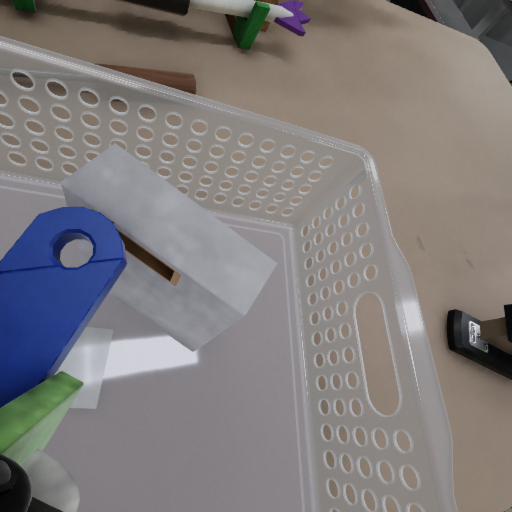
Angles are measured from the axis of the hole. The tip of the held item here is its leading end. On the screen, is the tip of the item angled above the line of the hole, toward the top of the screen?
Yes
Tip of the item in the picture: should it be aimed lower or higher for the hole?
lower
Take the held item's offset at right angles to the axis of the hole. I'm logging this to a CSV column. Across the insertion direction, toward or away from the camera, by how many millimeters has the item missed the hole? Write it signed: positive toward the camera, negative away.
11.4
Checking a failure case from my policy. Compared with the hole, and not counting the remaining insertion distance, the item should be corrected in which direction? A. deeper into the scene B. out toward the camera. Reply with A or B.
A
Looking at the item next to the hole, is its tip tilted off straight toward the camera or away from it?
Its tip is tilted off toward the camera.
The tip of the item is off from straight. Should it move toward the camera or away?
away
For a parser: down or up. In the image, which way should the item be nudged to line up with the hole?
down
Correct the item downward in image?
Yes
